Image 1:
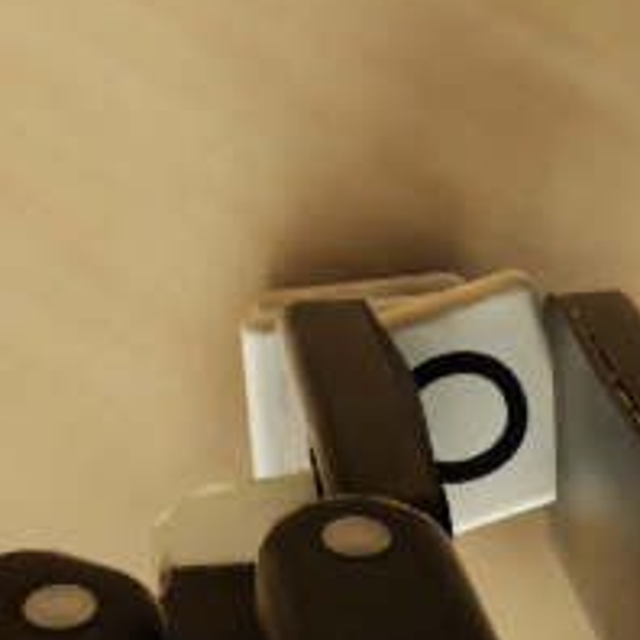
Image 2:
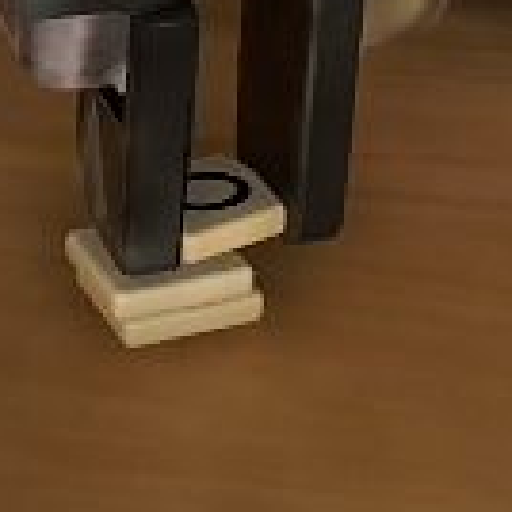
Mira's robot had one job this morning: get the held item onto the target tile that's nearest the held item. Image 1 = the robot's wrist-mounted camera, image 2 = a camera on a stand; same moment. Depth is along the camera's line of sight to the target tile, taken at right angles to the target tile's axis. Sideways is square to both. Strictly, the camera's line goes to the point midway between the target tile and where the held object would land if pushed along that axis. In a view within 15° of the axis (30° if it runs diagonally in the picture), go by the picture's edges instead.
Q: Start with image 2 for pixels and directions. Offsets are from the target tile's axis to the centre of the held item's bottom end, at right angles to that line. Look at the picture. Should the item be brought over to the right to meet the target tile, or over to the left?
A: left
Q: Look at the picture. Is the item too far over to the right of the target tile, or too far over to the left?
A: right
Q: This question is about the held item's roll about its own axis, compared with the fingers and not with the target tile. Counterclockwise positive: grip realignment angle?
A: -16°
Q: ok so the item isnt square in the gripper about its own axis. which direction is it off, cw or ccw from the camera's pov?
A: ccw
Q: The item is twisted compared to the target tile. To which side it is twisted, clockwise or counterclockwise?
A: Counterclockwise
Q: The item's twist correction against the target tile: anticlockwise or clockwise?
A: The twist correction is clockwise.
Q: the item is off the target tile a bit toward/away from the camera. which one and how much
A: away, 4.0 mm
